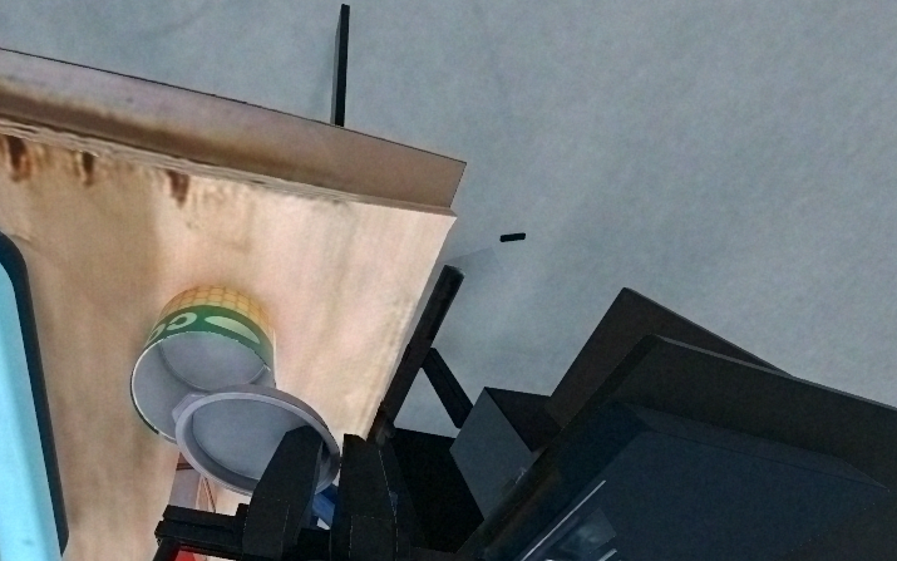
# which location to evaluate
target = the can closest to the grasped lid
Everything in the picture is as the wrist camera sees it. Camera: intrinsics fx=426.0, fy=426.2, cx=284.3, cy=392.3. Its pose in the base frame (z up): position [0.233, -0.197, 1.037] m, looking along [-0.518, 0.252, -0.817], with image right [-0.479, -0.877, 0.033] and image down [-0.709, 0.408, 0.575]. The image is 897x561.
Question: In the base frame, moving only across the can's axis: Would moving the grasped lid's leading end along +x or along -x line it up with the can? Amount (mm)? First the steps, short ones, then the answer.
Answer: Move right ≈ -25.4 mm, along [-0.61, -0.79, 0.00]
Move farther from the camera ≈ 3.9 mm, along [-0.79, 0.61, 0.00]
x: -25.4 × -0.61 + 3.9 × -0.79 = 12.4 mm
=> 12.4 mm +x
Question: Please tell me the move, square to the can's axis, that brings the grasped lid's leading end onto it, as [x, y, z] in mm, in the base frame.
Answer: [12.5, 22.5, 0.0]
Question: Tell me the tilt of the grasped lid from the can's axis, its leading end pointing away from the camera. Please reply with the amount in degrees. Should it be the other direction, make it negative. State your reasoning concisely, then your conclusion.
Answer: If it were straight, the grasped lid would be seen about 41° from end-on
It's seen about 53° from end-on
Its tail end leans 53 - 41 = 12° farther from the camera, so its leading end points closer to the camera
=> -12
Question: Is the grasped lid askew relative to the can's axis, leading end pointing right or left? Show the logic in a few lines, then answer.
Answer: Leading end at [261, 436]
10 mm back along its center line: [255, 456]
If it were straight, that would be at [261, 453]
The difference has a component of 4.9 px left
At about 2.63 px/mm, that's 4.9 / 2.63 = 1.9 mm
Its tail end leans asin(1.9 / 10) = 11° that way, so its leading end points right
=> Right
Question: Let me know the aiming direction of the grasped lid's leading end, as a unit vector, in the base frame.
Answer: [0.05, -0.28, -0.96]
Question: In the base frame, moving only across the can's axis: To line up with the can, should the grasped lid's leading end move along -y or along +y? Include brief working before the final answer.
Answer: Move right ≈ -25.4 mm, along [-0.61, -0.79, 0.00]
Move farther from the camera ≈ 3.9 mm, along [-0.79, 0.61, 0.00]
y: -25.4 × -0.79 + 3.9 × 0.61 = 22.4 mm
=> +y
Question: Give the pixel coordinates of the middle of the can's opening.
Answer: [205, 394]
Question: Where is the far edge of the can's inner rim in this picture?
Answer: [201, 446]
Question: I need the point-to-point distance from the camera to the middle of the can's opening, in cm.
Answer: 19.6 cm
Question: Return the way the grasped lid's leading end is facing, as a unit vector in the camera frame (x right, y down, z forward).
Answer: [0.19, -0.70, 0.69]
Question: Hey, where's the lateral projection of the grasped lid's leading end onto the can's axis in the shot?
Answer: [196, 437]
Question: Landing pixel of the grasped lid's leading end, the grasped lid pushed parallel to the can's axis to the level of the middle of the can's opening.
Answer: [262, 394]
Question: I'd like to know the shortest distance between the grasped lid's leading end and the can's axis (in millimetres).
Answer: 25.7
